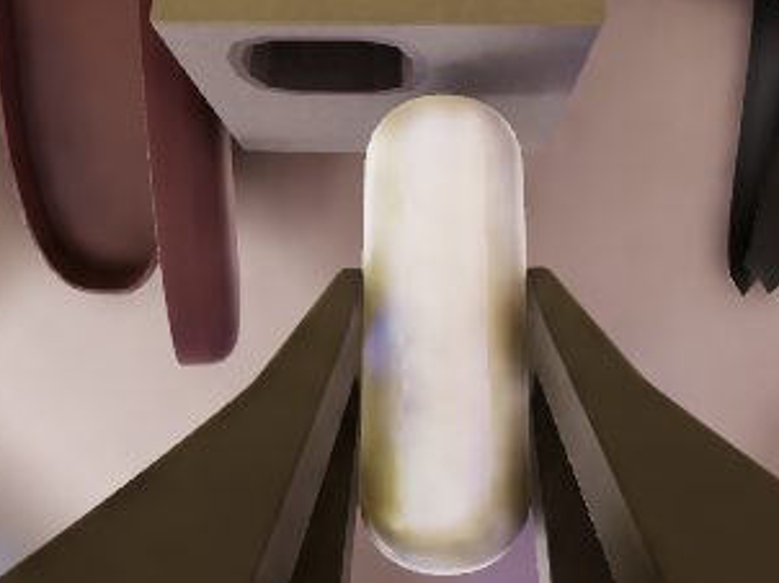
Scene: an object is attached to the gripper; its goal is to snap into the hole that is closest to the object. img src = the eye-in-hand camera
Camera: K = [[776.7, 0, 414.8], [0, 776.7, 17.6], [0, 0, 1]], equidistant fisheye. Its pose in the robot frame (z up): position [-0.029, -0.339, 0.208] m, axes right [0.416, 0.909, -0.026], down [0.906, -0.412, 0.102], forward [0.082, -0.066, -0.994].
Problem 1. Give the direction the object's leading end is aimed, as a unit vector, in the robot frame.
[-0.76, 0.33, -0.56]
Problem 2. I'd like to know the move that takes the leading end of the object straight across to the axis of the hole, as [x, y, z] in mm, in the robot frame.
[-10.3, -14.3, 5.6]
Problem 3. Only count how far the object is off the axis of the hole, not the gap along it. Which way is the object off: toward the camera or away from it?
Away from the camera, 5 mm.
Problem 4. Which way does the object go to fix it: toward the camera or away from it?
Toward the camera, 5 mm.
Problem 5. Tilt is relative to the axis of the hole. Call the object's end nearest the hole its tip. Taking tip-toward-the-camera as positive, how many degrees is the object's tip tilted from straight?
-2 degrees
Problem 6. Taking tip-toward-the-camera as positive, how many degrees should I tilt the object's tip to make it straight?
2 degrees
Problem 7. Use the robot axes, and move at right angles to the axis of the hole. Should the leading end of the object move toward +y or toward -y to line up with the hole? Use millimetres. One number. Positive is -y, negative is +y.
14
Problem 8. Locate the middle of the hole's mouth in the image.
[327, 68]
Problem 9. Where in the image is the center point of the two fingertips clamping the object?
[444, 300]
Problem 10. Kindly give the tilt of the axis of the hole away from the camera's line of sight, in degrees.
68 degrees
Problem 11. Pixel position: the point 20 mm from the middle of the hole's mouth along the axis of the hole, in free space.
[320, 198]
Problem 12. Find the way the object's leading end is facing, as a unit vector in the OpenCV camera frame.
[0.00, -0.88, 0.47]
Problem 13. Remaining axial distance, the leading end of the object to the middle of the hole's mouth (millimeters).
3 mm
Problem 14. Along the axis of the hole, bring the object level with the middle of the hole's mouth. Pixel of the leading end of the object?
[442, 84]
